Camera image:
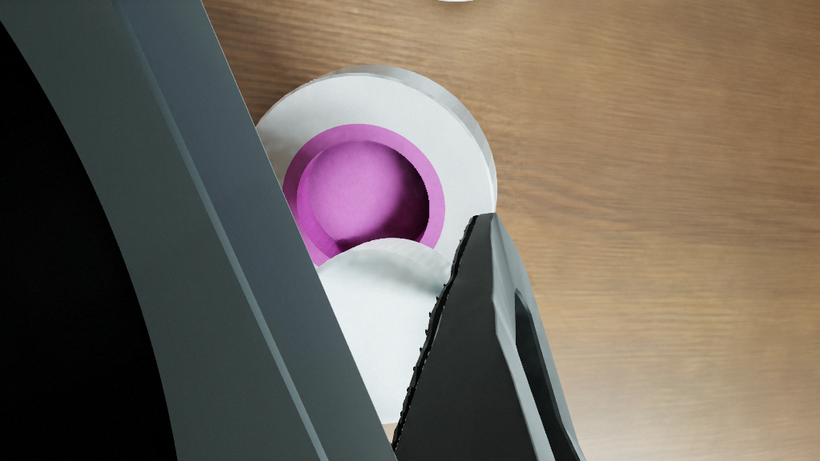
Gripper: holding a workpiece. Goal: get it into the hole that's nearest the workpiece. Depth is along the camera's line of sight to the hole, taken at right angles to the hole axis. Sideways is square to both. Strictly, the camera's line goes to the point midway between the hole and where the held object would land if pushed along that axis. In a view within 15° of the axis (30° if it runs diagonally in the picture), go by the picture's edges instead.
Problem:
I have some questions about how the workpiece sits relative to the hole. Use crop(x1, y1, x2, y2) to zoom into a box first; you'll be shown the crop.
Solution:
crop(260, 30, 680, 450)
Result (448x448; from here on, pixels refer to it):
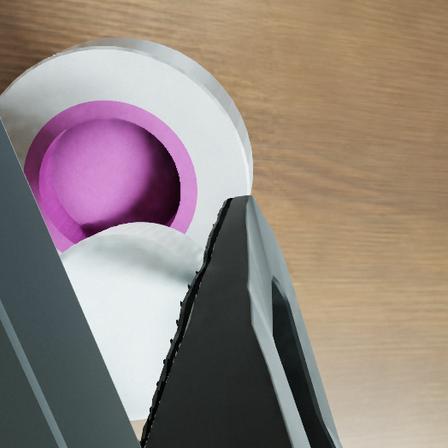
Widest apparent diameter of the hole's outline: 145 px
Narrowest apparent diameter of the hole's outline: 134 px
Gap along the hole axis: 35.1 mm
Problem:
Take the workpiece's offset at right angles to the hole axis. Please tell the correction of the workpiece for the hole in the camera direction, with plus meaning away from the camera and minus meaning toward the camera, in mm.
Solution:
-2.8 mm
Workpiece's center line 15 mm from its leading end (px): [120, 328]
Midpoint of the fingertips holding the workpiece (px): [137, 284]
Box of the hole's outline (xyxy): [38, 117, 180, 254]
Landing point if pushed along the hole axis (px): [171, 235]
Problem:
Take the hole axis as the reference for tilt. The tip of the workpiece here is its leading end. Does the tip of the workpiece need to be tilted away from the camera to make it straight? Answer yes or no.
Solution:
no
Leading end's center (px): [143, 307]
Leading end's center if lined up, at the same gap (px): [65, 249]
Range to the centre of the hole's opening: 16.6 cm
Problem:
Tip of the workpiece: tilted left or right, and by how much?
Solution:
Right by 9.9°
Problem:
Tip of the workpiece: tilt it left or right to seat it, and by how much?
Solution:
Left by 9.9°
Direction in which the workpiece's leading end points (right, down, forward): [0.22, -0.10, 0.97]
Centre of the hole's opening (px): [108, 188]
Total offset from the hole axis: 16.9 mm
